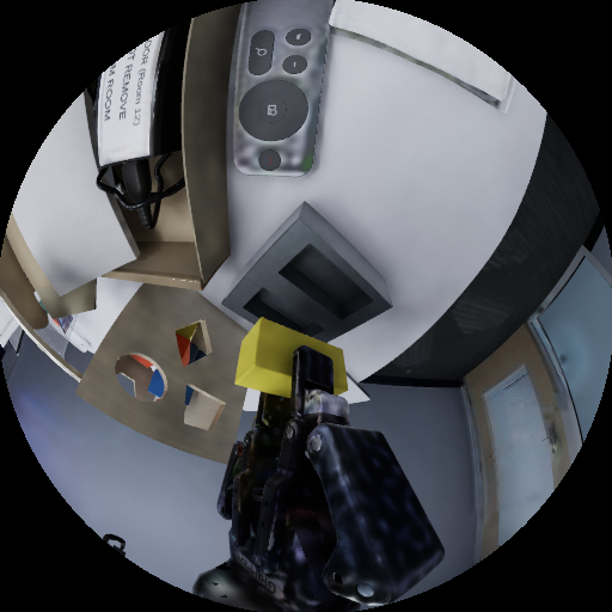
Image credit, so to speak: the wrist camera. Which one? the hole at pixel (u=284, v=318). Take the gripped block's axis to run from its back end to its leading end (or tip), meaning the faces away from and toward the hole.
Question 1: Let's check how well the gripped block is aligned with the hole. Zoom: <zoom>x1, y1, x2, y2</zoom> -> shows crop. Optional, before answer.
<zoom>220, 210, 410, 400</zoom>
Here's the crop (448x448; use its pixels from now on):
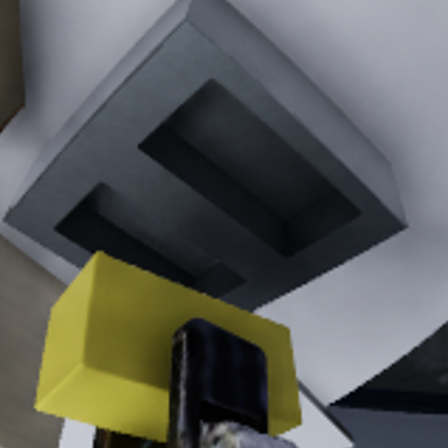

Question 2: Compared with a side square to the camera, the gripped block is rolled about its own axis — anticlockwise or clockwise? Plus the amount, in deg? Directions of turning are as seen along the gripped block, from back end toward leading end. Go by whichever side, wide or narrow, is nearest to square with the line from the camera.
32 deg clockwise

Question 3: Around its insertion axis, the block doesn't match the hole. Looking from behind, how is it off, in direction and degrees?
Counter-clockwise by 7°

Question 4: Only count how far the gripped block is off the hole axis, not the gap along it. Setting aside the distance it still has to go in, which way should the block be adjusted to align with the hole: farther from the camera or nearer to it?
Farther

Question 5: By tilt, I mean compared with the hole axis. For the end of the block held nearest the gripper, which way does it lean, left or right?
right

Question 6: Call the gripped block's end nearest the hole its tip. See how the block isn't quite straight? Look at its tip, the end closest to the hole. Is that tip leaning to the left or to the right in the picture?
Left

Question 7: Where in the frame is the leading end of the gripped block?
(173, 318)

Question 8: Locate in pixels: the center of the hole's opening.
(151, 255)

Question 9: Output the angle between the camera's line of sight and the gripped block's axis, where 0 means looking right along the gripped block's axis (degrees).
57

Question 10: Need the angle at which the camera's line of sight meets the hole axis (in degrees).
50

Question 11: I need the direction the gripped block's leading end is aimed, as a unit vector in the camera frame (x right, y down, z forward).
[-0.02, -0.72, 0.69]

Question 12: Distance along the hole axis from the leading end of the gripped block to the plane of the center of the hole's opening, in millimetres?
31.2 mm

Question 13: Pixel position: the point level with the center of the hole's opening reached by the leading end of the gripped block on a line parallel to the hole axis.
(187, 233)
